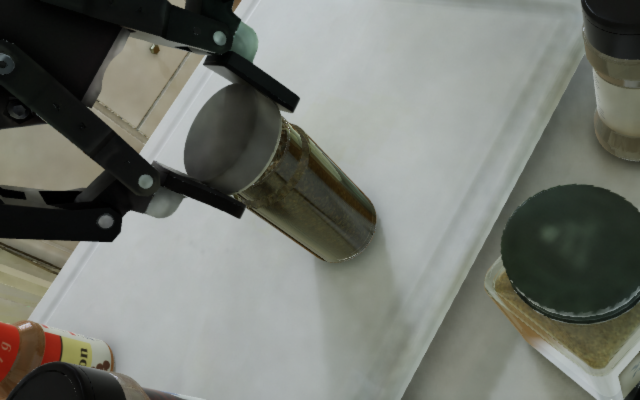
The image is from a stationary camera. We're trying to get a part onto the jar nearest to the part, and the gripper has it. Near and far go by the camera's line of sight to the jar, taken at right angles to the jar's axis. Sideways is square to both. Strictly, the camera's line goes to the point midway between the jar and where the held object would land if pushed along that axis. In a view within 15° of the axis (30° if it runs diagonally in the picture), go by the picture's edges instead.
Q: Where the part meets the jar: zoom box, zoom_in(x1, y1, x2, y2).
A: zoom_in(150, 70, 320, 240)
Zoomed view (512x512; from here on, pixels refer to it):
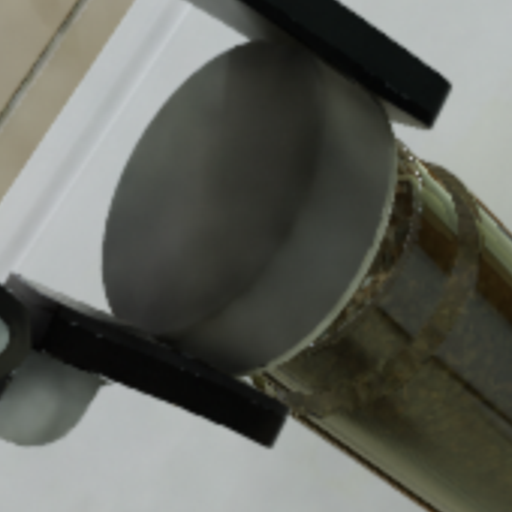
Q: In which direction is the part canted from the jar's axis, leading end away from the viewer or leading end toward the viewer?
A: Toward
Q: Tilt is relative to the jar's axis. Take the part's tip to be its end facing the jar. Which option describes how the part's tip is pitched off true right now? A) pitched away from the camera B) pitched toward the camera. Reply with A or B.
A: B
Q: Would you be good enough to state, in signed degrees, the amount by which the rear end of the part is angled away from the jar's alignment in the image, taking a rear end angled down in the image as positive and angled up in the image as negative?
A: +9°
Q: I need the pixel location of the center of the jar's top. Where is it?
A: [305, 240]
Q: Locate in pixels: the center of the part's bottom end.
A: [279, 226]
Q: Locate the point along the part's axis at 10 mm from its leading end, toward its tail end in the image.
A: [224, 196]
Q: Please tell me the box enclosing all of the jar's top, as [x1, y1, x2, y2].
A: [197, 123, 423, 365]
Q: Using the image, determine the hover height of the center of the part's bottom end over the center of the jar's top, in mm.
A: 6
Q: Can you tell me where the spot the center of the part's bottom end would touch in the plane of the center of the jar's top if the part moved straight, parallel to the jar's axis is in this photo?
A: [303, 247]
